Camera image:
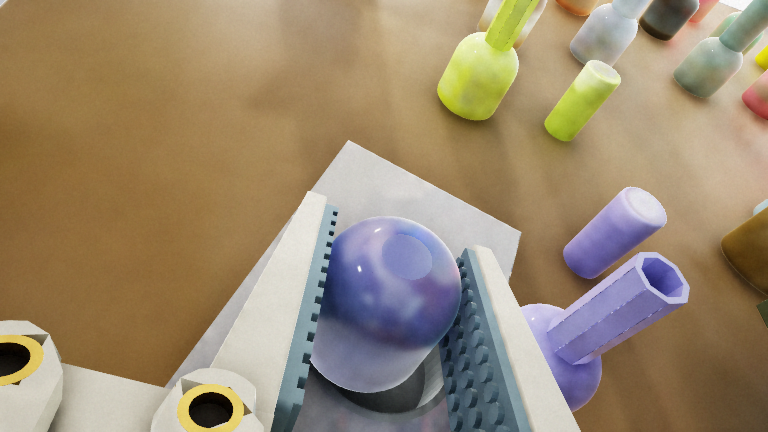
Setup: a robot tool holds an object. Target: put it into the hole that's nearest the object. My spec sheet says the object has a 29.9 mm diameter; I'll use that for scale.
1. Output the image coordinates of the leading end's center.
(361, 331)
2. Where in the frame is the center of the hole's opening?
(384, 337)
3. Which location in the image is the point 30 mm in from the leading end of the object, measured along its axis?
(403, 263)
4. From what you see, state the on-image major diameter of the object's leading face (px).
126 px
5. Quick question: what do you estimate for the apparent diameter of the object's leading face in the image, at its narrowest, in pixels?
112 px
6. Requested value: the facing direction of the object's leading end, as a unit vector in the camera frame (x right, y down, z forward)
[-0.30, 0.61, 0.74]
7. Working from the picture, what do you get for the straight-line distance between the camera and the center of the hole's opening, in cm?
12.1 cm
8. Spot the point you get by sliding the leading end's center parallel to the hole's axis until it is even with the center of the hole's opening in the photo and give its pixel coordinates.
(359, 335)
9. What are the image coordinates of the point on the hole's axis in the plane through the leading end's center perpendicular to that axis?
(386, 333)
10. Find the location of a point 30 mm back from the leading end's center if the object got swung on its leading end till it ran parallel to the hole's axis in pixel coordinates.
(405, 264)
